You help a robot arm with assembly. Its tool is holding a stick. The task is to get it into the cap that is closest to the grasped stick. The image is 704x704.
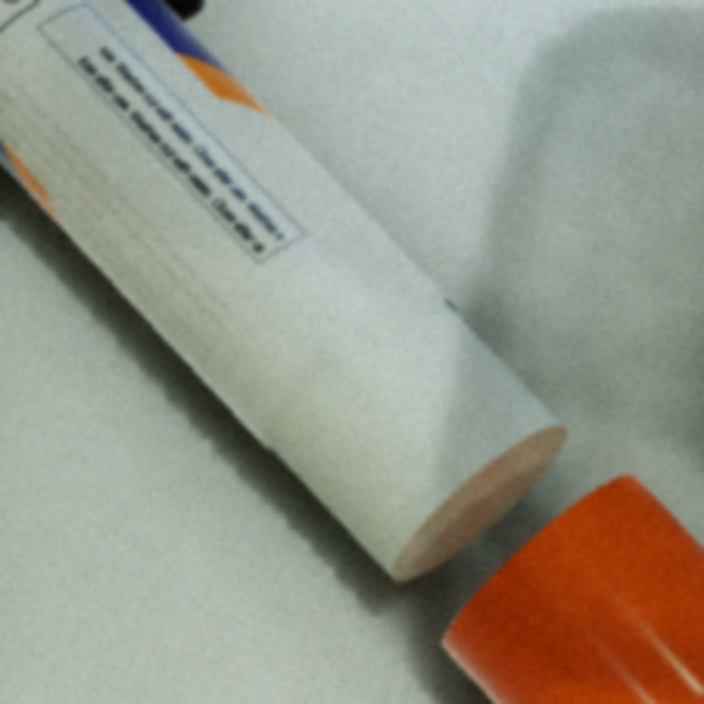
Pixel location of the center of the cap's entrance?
[541, 559]
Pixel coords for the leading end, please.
[482, 503]
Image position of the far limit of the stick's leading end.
[498, 520]
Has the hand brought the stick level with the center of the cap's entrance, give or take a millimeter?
no
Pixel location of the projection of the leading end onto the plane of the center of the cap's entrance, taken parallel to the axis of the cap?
[539, 564]
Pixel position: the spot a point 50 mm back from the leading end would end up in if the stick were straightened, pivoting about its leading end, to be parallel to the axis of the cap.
[188, 188]
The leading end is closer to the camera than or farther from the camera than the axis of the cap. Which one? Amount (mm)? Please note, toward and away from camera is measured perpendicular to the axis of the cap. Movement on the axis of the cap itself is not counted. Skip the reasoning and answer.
farther, 1.6 mm
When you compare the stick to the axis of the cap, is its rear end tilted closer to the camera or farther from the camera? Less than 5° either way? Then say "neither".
neither
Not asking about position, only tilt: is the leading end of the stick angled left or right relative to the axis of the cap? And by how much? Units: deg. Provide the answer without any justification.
0°
